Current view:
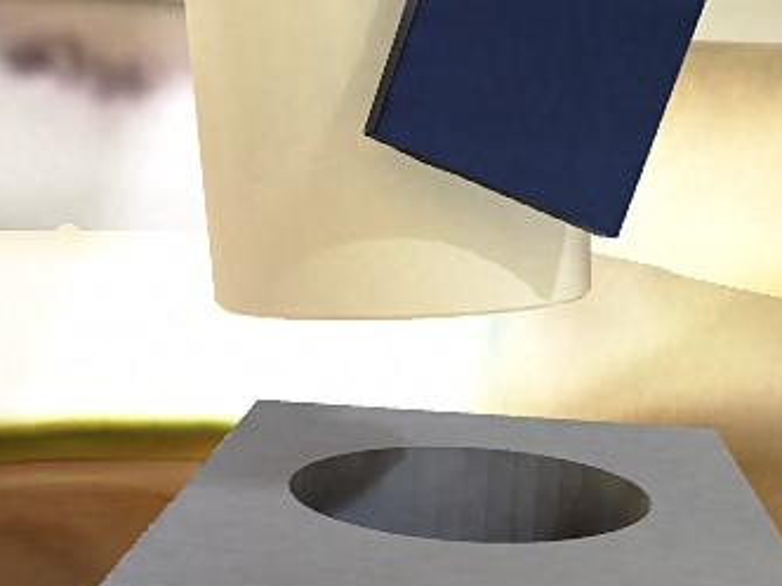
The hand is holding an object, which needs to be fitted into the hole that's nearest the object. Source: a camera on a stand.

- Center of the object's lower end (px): (406, 298)
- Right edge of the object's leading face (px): (590, 292)
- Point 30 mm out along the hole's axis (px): (486, 234)
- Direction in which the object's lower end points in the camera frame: [0.02, 0.96, 0.29]
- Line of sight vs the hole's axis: 75°
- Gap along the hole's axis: 22 mm
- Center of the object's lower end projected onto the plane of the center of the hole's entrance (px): (399, 489)
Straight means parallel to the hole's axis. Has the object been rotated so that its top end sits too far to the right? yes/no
no
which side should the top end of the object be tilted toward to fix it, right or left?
right
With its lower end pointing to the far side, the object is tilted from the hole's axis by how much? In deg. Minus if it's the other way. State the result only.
-2
